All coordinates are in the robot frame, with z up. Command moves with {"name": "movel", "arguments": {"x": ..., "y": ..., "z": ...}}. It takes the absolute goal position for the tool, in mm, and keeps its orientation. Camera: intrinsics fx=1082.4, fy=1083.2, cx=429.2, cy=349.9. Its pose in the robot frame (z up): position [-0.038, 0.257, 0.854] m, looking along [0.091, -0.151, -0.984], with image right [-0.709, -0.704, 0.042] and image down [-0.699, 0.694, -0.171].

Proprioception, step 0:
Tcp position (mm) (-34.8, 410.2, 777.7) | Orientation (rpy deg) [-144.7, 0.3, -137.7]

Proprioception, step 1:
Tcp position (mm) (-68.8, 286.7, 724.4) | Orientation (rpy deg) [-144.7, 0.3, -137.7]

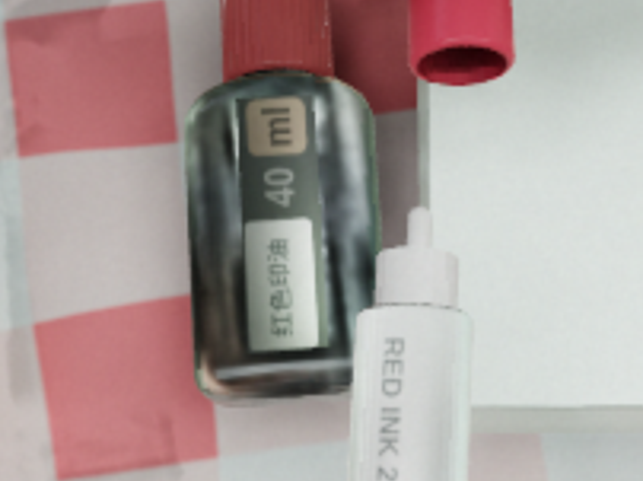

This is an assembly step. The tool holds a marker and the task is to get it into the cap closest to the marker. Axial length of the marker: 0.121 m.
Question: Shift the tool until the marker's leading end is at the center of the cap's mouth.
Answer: {"name": "movel", "arguments": {"x": -59.1, "y": 269.1, "z": 724.4}}

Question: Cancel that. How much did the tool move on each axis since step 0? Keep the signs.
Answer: (-34.0, -123.5, -53.3)

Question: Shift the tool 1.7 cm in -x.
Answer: {"name": "movel", "arguments": {"x": -85.8, "y": 286.7, "z": 724.4}}
